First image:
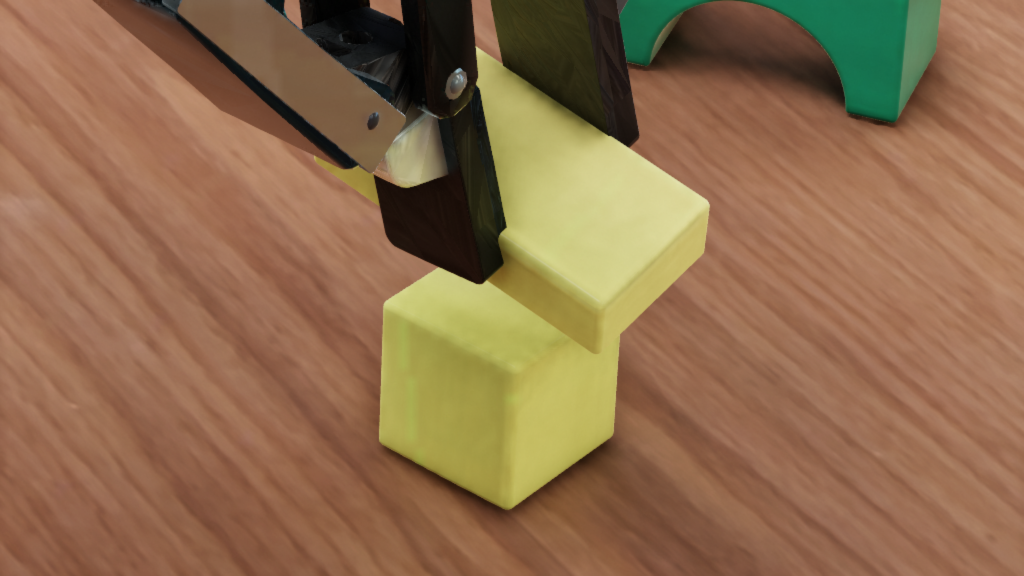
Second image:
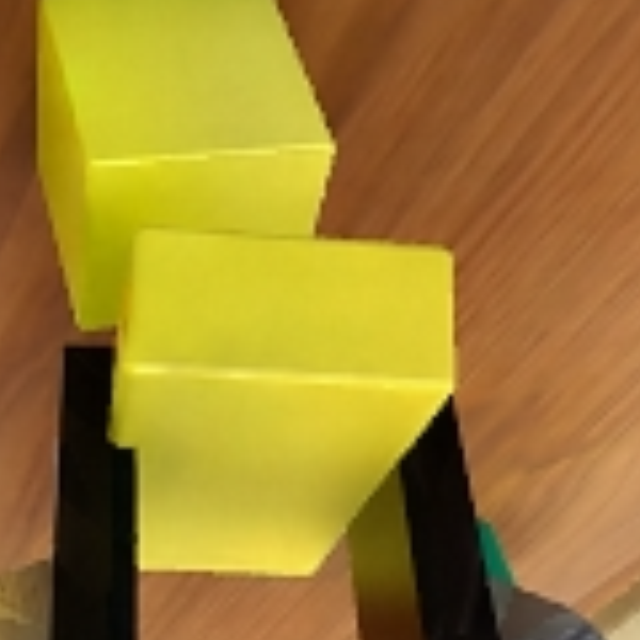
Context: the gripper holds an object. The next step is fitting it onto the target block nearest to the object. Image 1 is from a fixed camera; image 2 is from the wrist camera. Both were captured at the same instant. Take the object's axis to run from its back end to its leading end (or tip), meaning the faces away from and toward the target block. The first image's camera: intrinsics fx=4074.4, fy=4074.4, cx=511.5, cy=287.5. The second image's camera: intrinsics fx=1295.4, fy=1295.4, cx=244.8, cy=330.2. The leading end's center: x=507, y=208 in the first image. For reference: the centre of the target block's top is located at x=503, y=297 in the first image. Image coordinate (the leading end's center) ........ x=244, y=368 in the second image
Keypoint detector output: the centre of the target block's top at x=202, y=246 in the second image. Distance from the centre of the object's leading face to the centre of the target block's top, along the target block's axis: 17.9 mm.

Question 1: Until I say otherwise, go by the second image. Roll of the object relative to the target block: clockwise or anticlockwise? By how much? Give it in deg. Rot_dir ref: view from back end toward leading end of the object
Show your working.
Across its leading end, its midline runs from x=111, y=360 to x=372, y=375
Matched to the target block, that would run from x=112, y=359 to x=371, y=377
So it's rolled about 2° anticlockwise
Answer: Anticlockwise, 2°
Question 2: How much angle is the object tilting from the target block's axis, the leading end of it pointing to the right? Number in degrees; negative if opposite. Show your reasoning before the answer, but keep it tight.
Leading end at x=244, y=368
10 mm back along its center line: x=244, y=454
If it were straight, that would be at x=268, y=444
The difference has a component of 26.0 px to the left
At about 9.5 px/mm, that's 26.0 / 9.5 = 2.7 mm
Its back end leans asin(2.7 / 10) = 16° that way, so its leading end points to the right
Answer: 16
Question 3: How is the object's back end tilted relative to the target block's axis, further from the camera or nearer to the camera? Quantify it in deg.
Further, 7°
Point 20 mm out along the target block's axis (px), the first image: x=508, y=198
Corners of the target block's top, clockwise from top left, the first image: x=379, y=299, x=492, y=227, x=627, y=296, x=515, y=371
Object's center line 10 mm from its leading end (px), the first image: x=511, y=169
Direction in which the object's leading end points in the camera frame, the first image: [-0.06, 0.60, 0.80]
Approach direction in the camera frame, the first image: [-0.04, 0.81, 0.58]
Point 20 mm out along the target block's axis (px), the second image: x=247, y=384
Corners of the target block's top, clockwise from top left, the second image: x=88, y=167, x=345, y=146, x=296, y=310, x=73, y=336
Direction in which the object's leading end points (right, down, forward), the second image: [-0.01, -0.90, 0.43]
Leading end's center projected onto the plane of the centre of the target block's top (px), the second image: x=204, y=245
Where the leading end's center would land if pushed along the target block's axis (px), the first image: x=503, y=297
